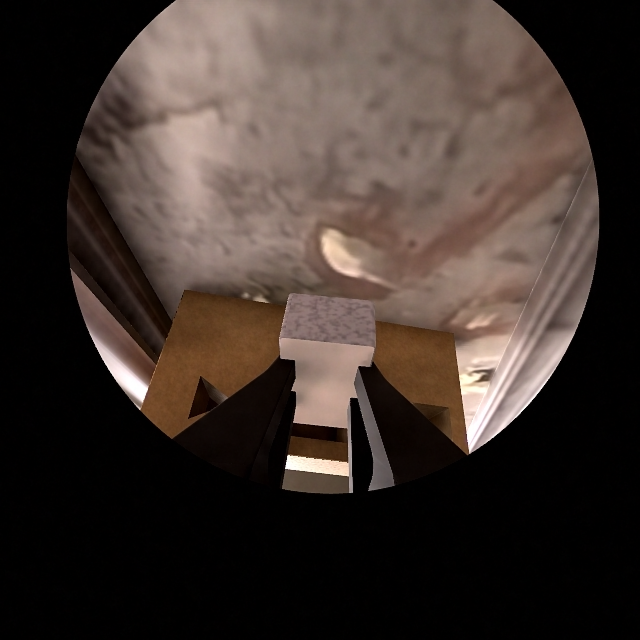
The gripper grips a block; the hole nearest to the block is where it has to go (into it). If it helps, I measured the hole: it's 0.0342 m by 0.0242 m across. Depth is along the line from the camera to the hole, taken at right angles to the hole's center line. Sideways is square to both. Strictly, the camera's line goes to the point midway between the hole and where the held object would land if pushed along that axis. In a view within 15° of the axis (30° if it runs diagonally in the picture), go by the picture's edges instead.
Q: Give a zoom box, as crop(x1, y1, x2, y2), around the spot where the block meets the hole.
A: crop(250, 280, 450, 480)
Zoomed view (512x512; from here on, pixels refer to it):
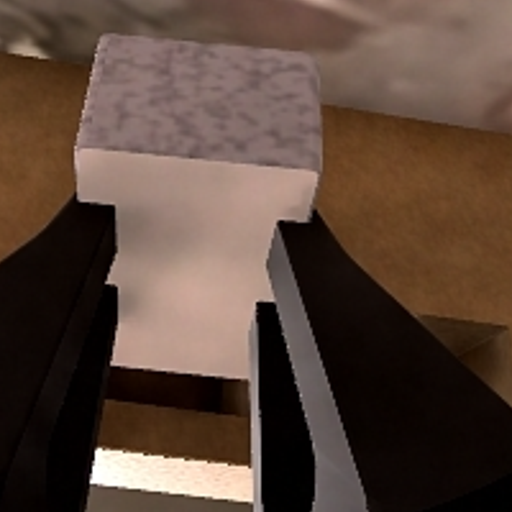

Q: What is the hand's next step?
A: Swing the block's back end 12° right and 8° toward the camera, pivoting on its leading end. Then push it straight in.

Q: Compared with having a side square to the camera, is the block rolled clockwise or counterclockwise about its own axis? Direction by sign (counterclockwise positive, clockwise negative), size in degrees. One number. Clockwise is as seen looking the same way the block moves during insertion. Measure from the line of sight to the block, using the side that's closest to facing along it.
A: 0
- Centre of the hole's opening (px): (170, 340)
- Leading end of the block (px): (181, 320)
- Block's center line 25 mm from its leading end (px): (189, 241)
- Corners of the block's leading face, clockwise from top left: (105, 262), (267, 279), (265, 383), (88, 364)
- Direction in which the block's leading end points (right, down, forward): [-0.05, 0.68, 0.73]
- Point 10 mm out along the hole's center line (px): (178, 326)
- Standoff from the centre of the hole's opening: 13 mm
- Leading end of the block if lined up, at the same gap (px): (181, 321)
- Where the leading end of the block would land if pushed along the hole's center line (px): (170, 339)
